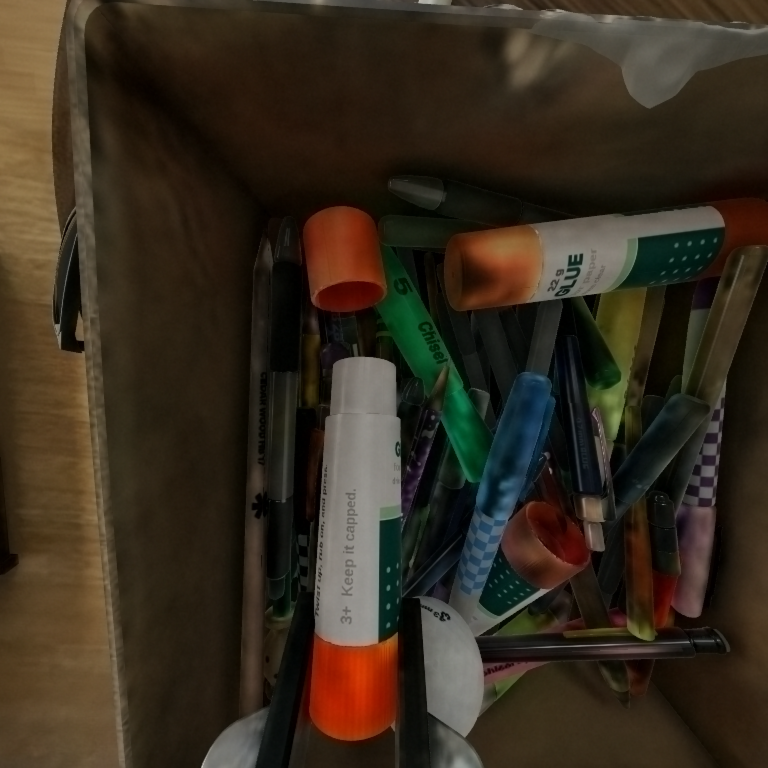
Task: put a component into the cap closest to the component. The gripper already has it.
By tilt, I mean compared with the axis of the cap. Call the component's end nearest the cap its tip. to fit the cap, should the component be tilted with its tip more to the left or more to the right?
left
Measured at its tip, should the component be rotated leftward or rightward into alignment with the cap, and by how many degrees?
Leftward, 10°
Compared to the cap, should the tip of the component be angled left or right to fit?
Left.
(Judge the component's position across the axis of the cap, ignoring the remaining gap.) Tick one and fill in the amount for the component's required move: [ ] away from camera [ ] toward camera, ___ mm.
Toward camera, 10 mm
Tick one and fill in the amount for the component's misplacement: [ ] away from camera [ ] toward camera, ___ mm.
Away from camera, 10 mm
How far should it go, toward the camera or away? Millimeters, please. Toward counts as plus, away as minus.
+10 mm
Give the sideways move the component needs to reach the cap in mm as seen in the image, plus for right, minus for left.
-1 mm
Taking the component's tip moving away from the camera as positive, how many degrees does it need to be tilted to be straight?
-9°
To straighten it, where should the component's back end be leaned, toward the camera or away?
It should be leaned away from the camera.
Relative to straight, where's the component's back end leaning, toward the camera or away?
It's leaning toward the camera.
